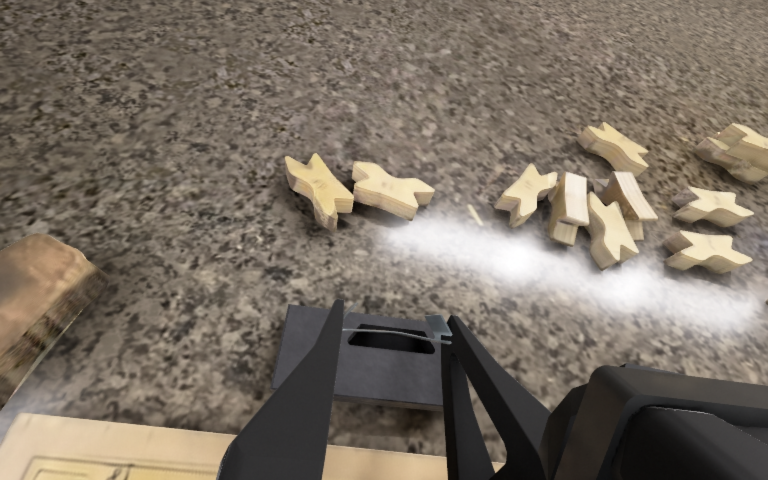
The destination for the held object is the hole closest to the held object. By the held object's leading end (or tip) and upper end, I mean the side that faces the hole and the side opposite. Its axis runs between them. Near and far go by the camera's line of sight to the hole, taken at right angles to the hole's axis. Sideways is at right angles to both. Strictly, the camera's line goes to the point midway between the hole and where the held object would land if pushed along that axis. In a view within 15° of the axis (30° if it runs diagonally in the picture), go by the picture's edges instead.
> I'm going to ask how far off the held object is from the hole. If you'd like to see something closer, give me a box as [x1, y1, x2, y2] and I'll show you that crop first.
[310, 230, 510, 430]
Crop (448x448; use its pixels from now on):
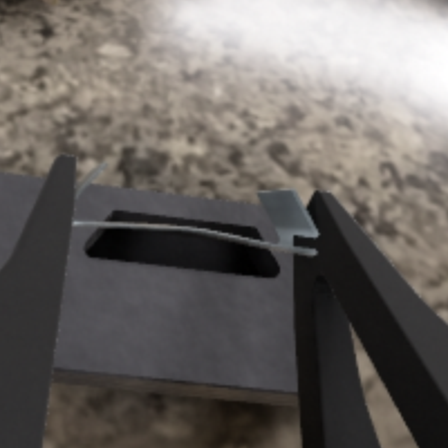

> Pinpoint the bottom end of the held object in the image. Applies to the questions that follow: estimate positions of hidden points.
x=173, y=208

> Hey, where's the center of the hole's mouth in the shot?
x=184, y=243

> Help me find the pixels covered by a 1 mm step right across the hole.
4.2

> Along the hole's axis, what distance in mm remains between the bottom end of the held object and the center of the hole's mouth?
33 mm

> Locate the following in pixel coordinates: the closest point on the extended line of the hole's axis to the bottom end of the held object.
x=213, y=196

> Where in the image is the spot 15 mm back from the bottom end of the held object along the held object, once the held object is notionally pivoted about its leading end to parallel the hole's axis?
x=187, y=182

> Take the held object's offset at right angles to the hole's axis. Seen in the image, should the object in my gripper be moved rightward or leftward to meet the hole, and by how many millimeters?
Rightward, 6 mm

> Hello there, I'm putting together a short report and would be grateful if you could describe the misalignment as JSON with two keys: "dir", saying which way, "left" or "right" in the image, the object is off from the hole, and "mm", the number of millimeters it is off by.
{"dir": "left", "mm": 6}

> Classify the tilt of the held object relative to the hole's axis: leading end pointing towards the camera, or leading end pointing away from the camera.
Away

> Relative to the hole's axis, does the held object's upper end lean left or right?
Right

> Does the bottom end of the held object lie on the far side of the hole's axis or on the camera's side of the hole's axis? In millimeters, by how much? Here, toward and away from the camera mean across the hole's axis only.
7 mm to the camera's side

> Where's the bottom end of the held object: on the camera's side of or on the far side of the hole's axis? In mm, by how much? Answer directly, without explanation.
7 mm to the camera's side
